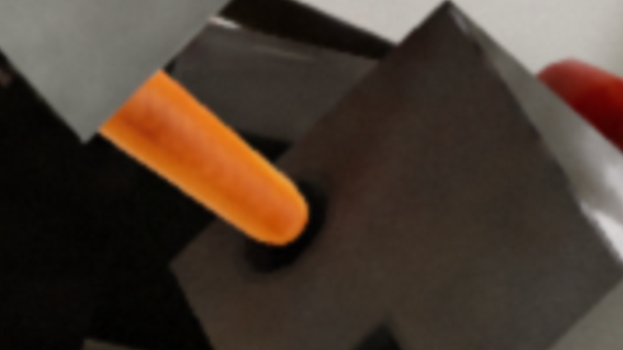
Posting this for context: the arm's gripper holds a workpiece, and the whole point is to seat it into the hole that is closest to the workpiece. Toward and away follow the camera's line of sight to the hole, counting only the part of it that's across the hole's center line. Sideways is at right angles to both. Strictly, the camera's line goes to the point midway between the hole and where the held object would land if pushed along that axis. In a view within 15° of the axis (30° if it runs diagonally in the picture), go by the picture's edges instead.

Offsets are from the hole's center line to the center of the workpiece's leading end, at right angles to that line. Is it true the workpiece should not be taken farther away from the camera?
No
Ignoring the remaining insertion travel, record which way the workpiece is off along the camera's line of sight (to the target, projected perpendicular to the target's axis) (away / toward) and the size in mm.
Toward, 4.0 mm
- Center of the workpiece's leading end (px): (289, 223)
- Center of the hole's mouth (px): (285, 226)
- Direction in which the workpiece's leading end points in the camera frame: [0.62, 0.51, 0.60]
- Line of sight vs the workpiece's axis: 52 deg
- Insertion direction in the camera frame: [0.63, 0.56, 0.53]
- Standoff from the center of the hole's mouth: 2.5 mm
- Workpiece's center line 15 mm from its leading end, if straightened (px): (198, 147)
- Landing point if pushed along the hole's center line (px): (304, 236)
